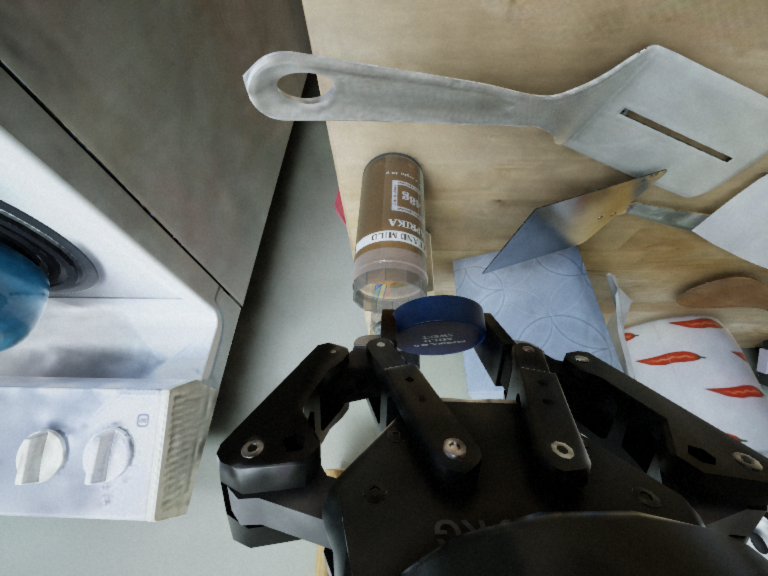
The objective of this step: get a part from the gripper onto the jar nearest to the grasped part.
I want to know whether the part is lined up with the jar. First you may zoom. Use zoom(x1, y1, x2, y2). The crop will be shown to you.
zoom(280, 150, 590, 460)
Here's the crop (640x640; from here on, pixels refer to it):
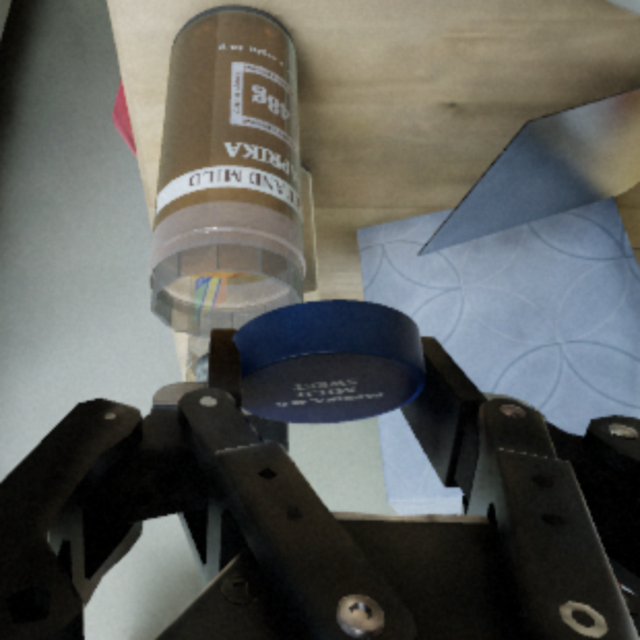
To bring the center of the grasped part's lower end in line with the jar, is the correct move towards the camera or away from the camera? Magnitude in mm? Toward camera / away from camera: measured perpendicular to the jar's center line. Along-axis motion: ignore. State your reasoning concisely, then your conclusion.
Leading end at (322, 345), jar at (226, 308)
Gap along the axis ≈ 12.6 mm
Pushed straight on, it lands at (319, 302)
Its miss has a component of 3.5 px towards the camera
Scale that way ≈ 1.71 px/mm
Offset = 3.5 / 1.71 = 2.0 mm
Final answer: 2.0 mm away
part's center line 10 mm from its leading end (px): (326, 381)
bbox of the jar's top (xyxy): [150, 268, 303, 339]
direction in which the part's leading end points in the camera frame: [0.00, -0.85, 0.52]
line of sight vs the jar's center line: 62°
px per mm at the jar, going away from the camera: 1.7
